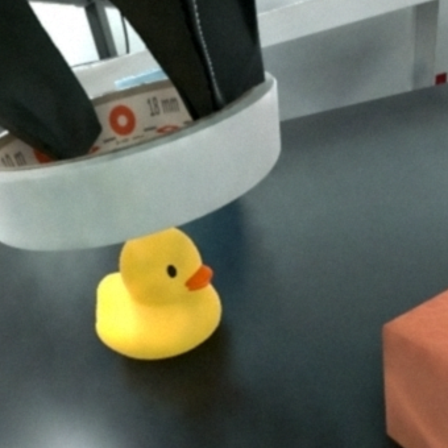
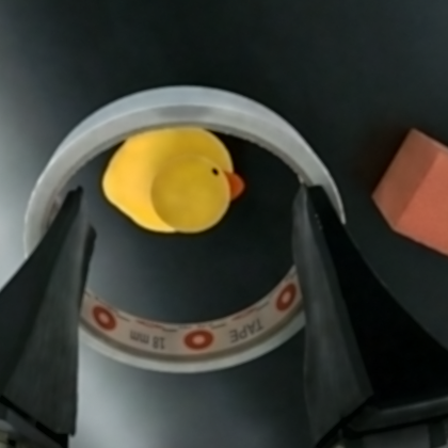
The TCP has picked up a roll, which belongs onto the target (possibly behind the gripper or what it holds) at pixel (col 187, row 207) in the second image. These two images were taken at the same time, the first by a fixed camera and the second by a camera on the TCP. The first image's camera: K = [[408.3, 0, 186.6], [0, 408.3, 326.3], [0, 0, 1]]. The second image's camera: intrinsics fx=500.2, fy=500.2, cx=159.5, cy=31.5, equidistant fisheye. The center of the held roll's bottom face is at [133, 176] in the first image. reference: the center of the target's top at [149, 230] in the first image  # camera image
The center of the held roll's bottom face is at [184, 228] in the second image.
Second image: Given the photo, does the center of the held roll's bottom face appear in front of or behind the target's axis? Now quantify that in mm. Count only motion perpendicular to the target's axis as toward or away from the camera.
in front, 0.6 mm
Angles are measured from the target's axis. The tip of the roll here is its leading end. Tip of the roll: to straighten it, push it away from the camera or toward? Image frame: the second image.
Away
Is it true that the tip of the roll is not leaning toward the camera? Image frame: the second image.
No
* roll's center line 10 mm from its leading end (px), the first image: [123, 143]
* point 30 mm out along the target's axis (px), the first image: [118, 134]
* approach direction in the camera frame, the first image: [0.25, 0.80, 0.54]
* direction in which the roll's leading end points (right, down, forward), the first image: [0.21, 0.75, 0.63]
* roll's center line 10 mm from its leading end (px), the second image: [185, 245]
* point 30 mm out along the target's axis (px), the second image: [181, 249]
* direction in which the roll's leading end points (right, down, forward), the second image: [0.02, -0.12, 0.99]
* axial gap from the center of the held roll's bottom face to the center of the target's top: 17.5 mm
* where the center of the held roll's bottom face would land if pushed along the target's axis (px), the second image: [187, 206]
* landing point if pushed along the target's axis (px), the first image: [150, 229]
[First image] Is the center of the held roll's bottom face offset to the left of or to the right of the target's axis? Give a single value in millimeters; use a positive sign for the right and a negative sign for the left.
+0.5
